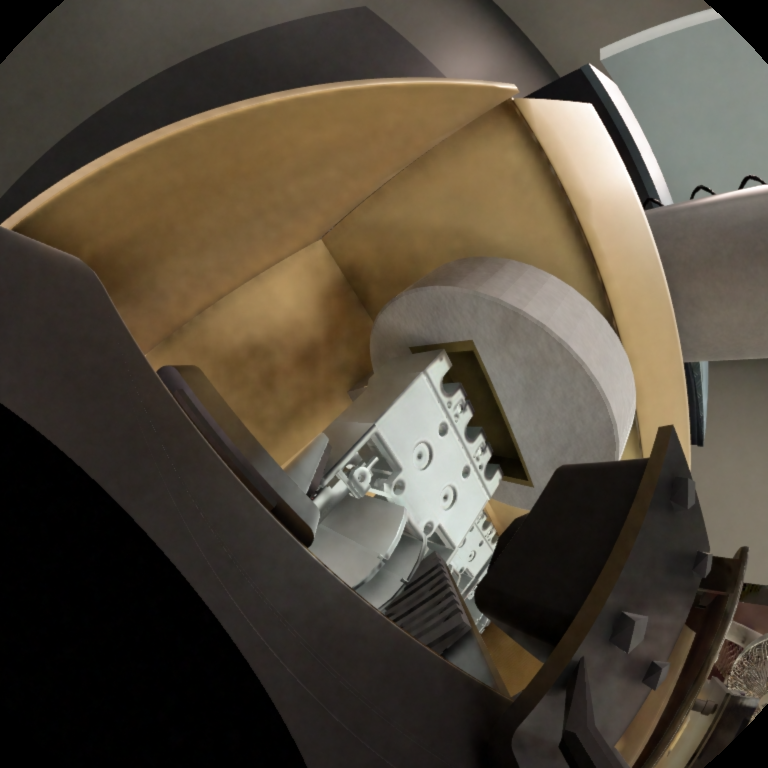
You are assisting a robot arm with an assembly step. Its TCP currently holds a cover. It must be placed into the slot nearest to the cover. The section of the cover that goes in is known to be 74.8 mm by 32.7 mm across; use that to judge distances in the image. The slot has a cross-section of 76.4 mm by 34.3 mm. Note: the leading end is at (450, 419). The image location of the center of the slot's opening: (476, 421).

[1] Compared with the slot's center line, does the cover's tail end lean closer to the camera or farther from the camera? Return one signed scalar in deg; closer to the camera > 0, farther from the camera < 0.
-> 5
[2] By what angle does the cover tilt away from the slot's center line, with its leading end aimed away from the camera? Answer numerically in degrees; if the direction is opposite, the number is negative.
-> 5
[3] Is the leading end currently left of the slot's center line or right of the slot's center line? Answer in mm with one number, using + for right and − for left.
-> -10
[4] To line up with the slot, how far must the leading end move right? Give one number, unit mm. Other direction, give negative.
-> 10
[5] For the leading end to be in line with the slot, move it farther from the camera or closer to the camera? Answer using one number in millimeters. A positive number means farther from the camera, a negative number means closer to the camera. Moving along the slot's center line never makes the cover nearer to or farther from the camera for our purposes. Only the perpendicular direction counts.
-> -6
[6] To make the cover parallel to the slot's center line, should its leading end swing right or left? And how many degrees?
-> Right, 3°
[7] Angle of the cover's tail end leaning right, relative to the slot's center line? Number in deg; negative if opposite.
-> 3
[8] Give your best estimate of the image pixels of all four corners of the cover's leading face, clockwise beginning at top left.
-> (391, 357), (444, 348), (503, 475), (454, 468)
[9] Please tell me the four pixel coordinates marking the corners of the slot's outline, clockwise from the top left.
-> (416, 355), (473, 350), (528, 481), (477, 469)
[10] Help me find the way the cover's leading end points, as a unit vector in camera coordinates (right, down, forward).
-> [0.60, -0.59, 0.54]
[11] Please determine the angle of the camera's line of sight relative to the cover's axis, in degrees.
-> 54°
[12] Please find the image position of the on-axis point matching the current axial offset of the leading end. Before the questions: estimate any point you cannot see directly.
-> (471, 427)
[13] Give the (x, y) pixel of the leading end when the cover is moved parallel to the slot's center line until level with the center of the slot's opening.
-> (455, 413)
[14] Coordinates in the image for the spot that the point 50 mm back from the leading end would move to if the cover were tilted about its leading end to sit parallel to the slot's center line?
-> (381, 495)
